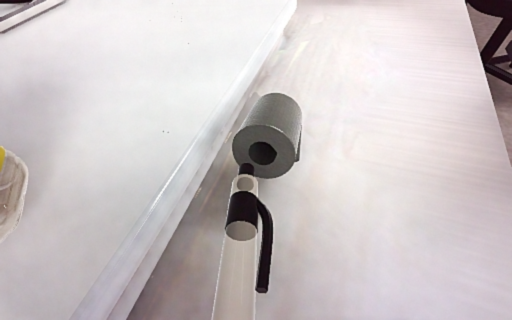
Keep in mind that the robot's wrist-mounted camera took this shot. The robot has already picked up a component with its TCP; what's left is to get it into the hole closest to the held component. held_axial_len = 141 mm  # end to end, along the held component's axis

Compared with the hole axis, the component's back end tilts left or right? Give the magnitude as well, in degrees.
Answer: right, 11°
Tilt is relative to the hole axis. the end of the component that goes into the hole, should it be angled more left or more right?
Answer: right
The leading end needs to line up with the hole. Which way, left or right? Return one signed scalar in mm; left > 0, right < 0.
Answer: -4.5
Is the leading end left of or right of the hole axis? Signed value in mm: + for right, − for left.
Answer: -4.5
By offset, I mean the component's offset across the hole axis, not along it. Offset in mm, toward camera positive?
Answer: 3.4 mm
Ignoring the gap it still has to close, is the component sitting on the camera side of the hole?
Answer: Yes
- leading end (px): (246, 168)
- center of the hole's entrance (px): (262, 153)
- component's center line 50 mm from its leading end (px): (236, 278)
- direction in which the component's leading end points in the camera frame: [0.03, -0.59, 0.80]
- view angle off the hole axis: 36°
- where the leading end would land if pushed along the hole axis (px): (256, 145)
